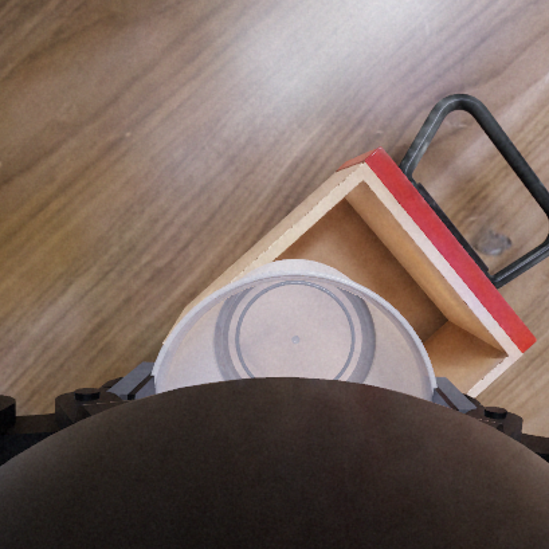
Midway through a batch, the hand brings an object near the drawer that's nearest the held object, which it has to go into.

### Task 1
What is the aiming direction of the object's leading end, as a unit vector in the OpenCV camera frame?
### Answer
[-0.09, -0.17, 0.98]

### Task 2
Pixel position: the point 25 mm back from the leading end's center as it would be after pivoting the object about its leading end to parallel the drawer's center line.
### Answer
[300, 353]

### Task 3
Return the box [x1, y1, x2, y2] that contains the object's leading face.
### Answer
[222, 267, 367, 408]

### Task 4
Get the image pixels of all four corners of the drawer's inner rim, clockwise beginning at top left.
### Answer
[179, 344], [363, 178], [509, 355], [342, 505]

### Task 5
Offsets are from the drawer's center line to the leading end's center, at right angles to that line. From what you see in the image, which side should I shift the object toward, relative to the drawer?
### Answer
The right

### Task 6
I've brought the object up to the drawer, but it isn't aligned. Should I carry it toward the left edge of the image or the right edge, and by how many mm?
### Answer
The right edge, 24.9 mm

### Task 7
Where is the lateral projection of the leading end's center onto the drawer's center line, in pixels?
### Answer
[355, 353]

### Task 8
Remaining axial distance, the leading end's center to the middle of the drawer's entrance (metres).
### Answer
0.0064 m

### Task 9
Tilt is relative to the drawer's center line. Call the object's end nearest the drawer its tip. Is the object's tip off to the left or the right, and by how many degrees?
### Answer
The right, 4.2°

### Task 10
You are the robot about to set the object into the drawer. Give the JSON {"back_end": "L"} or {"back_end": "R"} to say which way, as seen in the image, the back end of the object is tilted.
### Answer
{"back_end": "L"}

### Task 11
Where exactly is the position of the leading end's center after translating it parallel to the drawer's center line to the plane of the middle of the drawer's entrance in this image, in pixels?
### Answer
[294, 336]

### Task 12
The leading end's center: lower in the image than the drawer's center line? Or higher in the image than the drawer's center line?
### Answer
higher

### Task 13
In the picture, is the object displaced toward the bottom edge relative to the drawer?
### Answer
No

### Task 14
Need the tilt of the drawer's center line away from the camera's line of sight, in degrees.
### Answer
16.5

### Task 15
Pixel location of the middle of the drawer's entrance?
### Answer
[352, 350]

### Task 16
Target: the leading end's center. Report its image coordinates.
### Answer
[295, 339]
